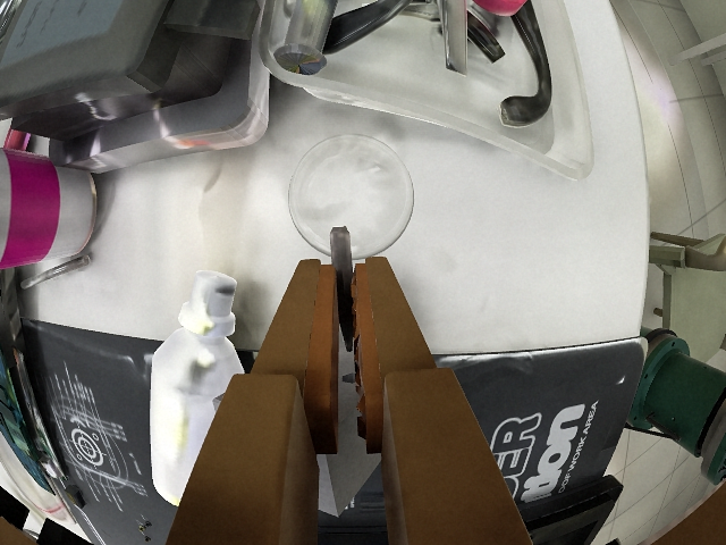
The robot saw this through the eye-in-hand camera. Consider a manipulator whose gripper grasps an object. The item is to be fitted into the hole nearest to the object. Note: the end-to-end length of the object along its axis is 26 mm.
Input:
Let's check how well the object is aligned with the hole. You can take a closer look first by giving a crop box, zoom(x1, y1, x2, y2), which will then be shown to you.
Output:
zoom(190, 140, 460, 410)
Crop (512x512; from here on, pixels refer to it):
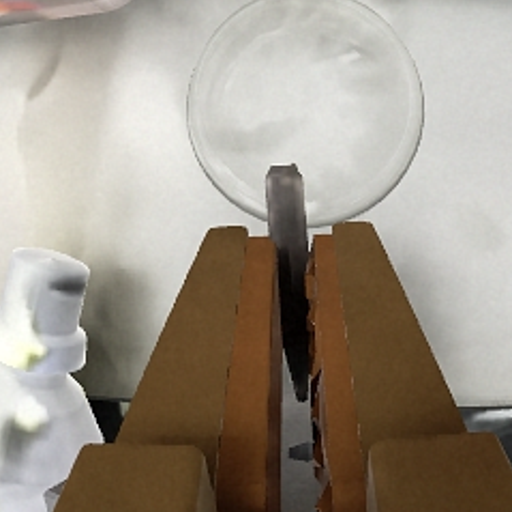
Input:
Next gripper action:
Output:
Tilt the object's rear end 5° further from the camera, pivoting on its leading end. Shift the object 5.5 mm further from the camera. Then push it straight in.
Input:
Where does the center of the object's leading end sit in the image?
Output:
(302, 399)
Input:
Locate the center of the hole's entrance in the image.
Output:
(307, 451)
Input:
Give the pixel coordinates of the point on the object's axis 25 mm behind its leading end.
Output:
(284, 176)
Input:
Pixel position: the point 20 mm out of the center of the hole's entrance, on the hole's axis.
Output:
(292, 298)
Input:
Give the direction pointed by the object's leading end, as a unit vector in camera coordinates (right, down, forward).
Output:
[0.06, 0.97, 0.23]
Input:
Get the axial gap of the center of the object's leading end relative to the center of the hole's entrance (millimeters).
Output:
9.4 mm
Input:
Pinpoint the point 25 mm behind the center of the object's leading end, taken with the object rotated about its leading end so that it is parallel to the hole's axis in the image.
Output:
(281, 175)
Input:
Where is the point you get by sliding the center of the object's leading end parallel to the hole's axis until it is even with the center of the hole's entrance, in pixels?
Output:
(309, 471)
